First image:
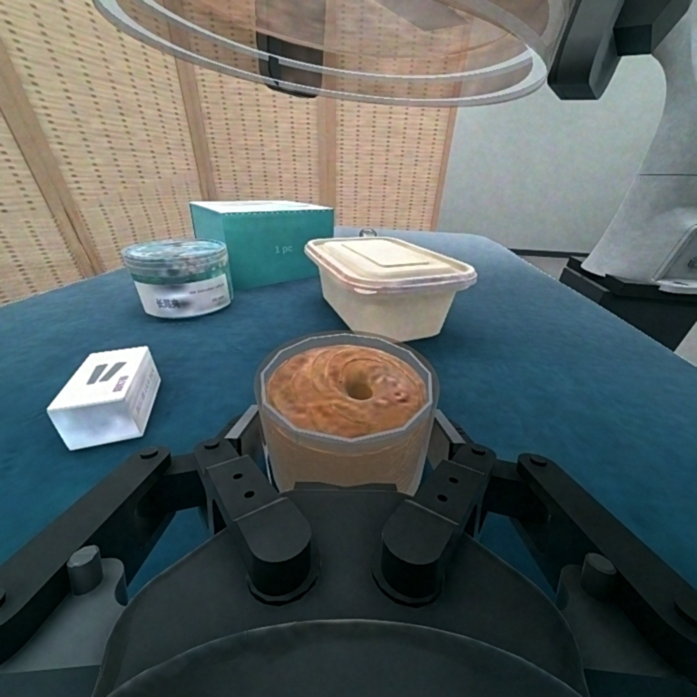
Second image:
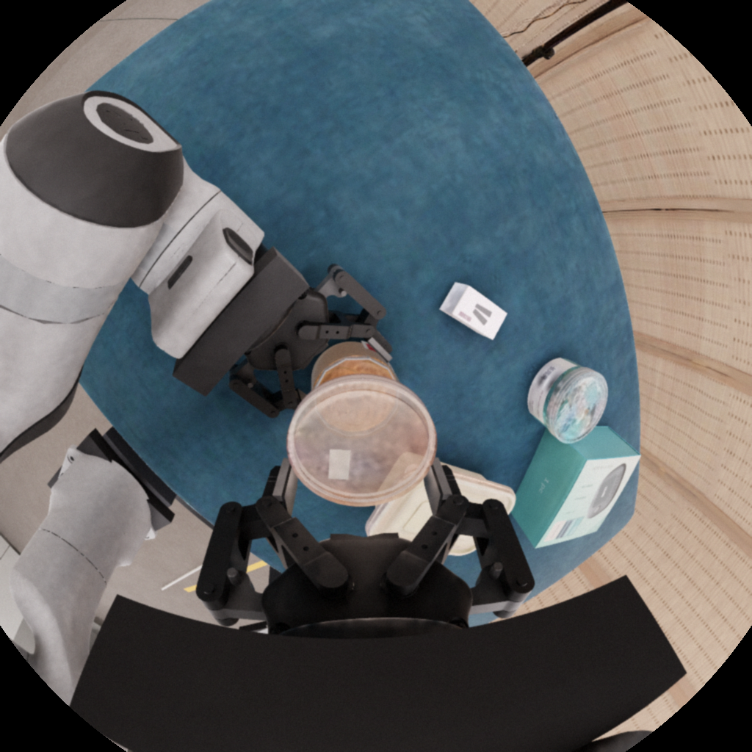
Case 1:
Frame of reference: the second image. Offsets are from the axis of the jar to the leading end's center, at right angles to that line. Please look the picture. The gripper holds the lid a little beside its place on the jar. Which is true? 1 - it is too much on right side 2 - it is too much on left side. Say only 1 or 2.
2

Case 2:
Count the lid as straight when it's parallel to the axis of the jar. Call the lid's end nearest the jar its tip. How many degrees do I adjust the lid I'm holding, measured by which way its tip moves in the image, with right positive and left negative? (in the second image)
-6°

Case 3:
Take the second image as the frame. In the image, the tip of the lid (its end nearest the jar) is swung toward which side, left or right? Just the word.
right

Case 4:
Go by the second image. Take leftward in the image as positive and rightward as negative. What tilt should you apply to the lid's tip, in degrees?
6°

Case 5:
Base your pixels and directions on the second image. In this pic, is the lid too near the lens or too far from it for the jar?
Too near

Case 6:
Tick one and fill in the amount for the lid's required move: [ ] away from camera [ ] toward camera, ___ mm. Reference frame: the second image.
Away from camera, 18.5 mm

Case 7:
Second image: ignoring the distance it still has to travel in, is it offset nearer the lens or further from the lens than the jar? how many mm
nearer the lens, 18.5 mm
